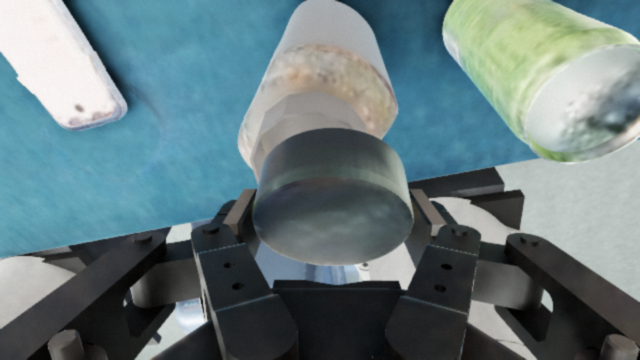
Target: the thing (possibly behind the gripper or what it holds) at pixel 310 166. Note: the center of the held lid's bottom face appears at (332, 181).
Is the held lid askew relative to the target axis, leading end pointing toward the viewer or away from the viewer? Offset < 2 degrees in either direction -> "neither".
Toward

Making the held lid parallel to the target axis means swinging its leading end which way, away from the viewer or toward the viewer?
Away

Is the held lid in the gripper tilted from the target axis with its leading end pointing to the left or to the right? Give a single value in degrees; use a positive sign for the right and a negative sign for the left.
-1

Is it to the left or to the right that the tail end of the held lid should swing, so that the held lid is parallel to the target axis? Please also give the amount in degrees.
Left, 1 degree
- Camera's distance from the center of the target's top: 16.4 cm
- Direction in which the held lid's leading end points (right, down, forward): [0.02, -0.76, 0.65]
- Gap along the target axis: 12 mm
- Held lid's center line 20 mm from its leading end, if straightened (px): (332, 213)
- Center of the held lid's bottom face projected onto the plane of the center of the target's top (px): (332, 165)
